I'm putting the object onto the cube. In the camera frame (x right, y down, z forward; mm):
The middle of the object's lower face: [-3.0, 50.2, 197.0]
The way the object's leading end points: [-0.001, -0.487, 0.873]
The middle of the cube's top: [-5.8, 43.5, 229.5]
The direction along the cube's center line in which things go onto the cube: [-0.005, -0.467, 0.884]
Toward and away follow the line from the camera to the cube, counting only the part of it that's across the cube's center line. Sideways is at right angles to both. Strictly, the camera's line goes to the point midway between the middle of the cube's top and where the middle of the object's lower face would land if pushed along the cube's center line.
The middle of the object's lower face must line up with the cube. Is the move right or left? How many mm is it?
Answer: 2.3 mm left

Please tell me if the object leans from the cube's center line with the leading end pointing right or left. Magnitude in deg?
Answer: 0°

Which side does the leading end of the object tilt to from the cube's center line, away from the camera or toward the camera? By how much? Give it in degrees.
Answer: 1° toward

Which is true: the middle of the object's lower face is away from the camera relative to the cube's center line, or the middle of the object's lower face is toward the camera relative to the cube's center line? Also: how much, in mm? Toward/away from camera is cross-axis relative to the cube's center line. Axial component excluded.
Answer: 9.3 mm toward
